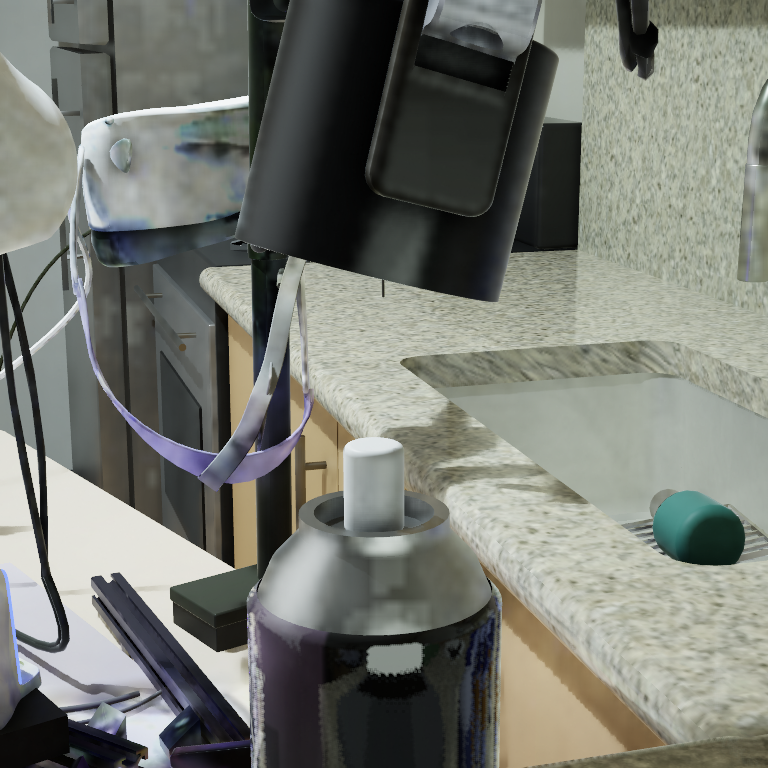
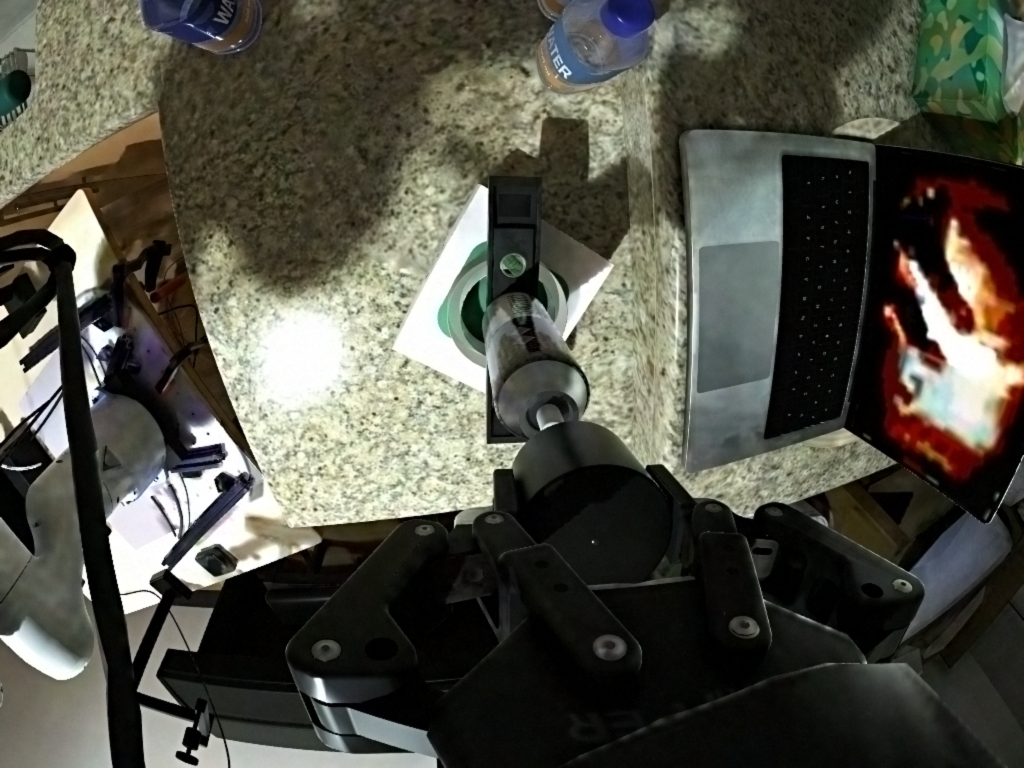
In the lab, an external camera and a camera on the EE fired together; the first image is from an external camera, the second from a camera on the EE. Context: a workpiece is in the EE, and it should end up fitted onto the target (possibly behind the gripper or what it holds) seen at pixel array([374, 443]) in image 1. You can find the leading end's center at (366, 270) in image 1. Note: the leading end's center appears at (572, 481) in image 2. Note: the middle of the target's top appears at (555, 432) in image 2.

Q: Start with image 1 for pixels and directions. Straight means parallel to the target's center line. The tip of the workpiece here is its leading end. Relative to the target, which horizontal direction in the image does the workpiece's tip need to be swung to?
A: Right

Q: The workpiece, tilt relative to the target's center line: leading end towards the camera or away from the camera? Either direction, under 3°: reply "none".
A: Towards

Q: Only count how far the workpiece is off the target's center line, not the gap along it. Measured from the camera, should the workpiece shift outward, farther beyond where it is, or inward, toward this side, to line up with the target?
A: Outward

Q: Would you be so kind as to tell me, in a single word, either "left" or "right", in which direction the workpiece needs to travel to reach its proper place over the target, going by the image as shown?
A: right

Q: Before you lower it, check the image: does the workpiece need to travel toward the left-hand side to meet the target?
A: No
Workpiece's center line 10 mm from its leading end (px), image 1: (379, 218)
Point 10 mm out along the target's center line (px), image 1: (374, 394)
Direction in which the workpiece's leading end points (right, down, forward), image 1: [-0.24, 0.96, 0.12]
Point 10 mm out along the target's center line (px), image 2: (559, 444)
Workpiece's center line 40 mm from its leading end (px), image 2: (592, 529)
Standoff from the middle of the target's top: 0.035 m
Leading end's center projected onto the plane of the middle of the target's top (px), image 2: (556, 435)
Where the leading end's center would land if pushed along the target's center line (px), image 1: (366, 445)
